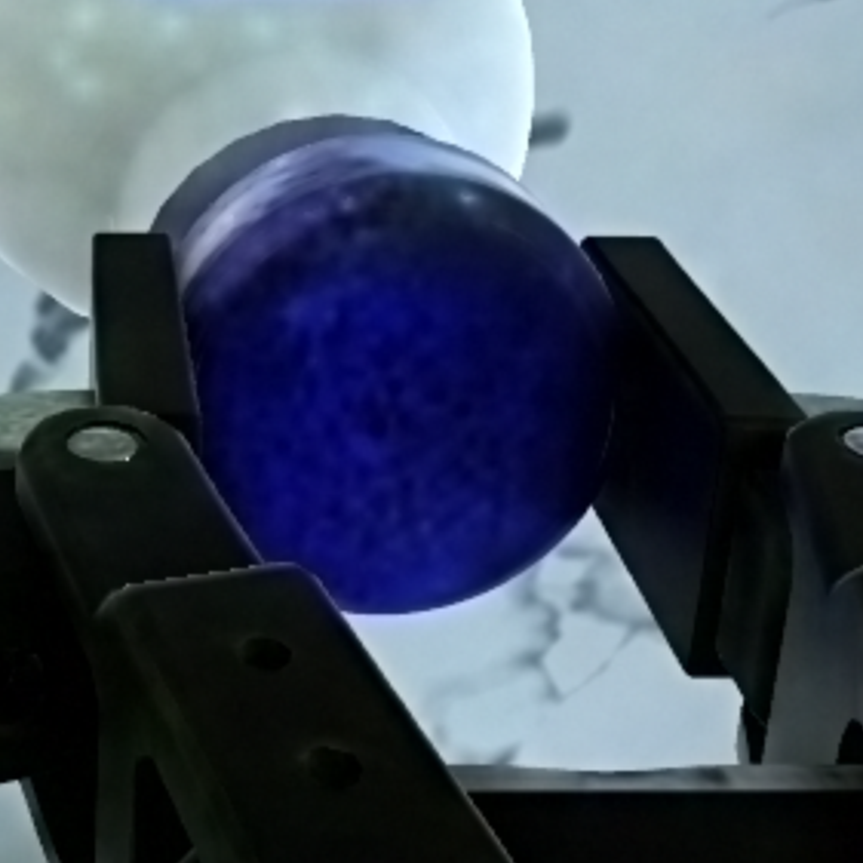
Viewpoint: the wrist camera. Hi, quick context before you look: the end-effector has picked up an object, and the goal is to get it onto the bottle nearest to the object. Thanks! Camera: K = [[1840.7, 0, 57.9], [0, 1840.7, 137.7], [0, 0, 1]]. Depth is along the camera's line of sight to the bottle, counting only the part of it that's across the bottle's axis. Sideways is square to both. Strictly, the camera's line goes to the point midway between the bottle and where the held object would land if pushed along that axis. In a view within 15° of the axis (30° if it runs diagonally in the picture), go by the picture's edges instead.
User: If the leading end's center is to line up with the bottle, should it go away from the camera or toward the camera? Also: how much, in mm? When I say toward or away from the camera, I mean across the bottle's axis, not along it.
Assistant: Toward, 2.4 mm
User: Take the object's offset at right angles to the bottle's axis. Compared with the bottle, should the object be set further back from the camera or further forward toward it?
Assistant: Further forward
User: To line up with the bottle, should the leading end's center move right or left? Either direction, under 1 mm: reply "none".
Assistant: Left
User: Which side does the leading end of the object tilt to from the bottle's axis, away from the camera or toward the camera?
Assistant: Away
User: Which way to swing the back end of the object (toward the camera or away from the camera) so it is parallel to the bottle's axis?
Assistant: Away
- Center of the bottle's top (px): (320, 293)
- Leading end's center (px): (366, 342)
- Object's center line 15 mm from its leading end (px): (399, 407)
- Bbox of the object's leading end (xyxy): [148, 133, 585, 538]
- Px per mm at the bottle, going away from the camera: 9.3
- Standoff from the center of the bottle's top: 7.5 mm
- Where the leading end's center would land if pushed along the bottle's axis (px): (348, 305)
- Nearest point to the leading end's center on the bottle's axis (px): (337, 330)
